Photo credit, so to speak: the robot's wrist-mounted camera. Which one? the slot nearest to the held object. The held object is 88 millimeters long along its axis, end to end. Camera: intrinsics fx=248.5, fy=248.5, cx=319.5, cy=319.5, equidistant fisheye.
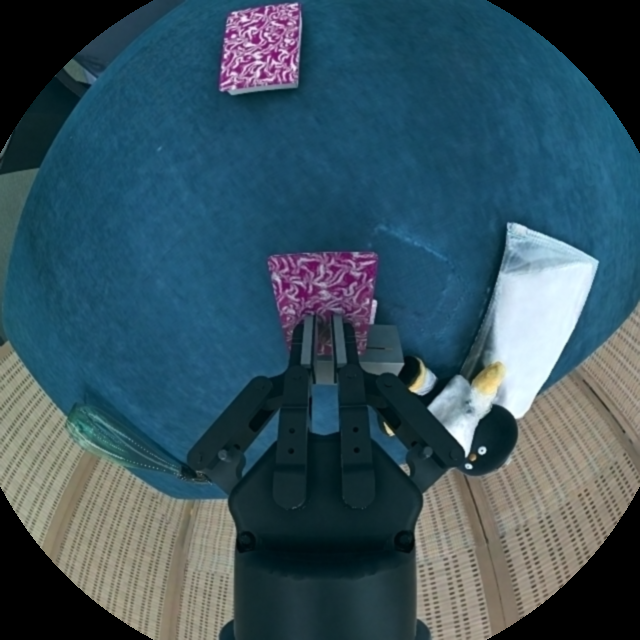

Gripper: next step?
Swing the held object's back end 5° right, pivoting on its leading end. Move the held object 0.0168 m right and 0.0139 m farther from the camera. Then push it straight in.
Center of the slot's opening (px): (350, 347)
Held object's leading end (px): (326, 355)
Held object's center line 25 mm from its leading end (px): (325, 333)
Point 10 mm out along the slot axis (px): (351, 339)
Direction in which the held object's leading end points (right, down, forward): [0.04, 0.69, 0.73]
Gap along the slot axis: 0.0035 m
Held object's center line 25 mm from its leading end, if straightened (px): (328, 334)
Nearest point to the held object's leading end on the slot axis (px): (350, 344)
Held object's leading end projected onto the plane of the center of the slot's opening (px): (326, 357)
